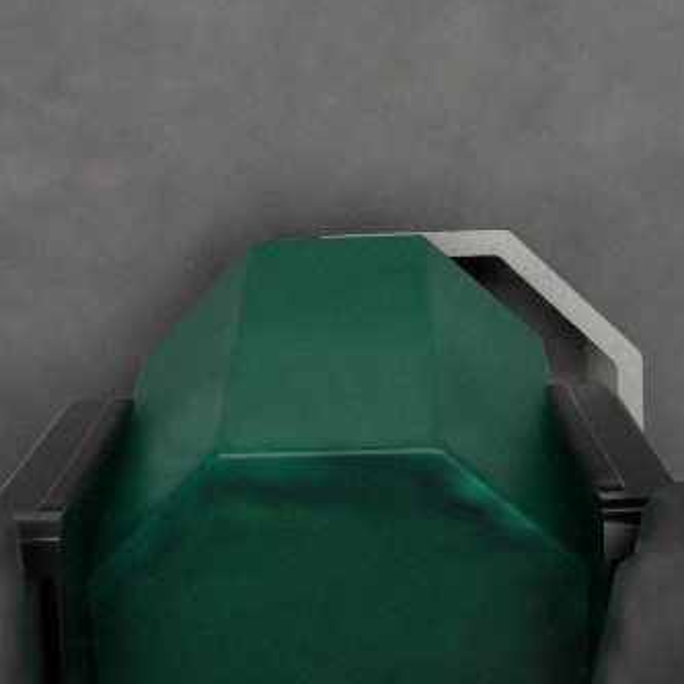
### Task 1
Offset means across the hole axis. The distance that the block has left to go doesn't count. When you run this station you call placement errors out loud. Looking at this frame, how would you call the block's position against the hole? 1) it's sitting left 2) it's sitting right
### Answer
1
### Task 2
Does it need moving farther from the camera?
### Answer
Yes.
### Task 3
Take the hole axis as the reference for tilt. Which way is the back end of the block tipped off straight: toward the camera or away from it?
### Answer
The back end is tipped away from the camera.
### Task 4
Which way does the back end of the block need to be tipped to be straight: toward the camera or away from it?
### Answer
The back end needs to be tipped toward the camera.
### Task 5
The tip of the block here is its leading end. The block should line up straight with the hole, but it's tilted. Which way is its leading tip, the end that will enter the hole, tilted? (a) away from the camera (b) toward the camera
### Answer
b
